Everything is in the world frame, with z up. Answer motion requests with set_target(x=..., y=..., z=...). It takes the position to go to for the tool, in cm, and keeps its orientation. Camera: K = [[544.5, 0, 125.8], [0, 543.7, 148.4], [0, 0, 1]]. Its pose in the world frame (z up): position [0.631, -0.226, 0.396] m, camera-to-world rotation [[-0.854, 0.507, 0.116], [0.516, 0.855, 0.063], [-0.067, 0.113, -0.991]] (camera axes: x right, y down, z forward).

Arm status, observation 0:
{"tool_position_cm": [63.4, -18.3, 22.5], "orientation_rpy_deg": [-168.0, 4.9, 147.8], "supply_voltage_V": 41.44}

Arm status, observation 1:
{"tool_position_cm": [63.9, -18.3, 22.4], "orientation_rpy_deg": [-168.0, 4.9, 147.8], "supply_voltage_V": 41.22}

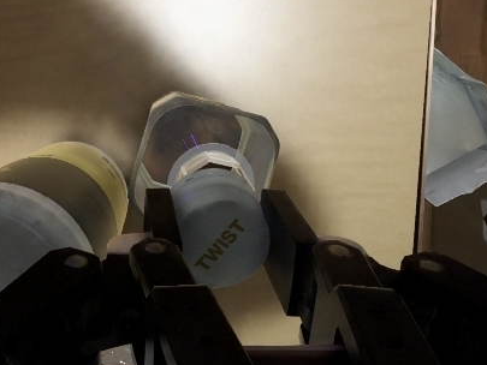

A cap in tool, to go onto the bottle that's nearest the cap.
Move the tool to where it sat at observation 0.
set_target(x=63.4, y=-18.3, z=22.5)

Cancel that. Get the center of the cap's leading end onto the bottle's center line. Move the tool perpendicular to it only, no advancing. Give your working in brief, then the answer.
Now at [63.9, -18.3, 22.4]
Move by [-0.4, -0.2, 0.0]
x: 63.9 - 0.4 = 63.5
y: -18.3 - 0.2 = -18.5
z: 22.4 + 0.0 = 22.4
Final answer: set_target(x=63.5, y=-18.5, z=22.4)

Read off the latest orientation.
[-168.0, 4.9, 147.8]
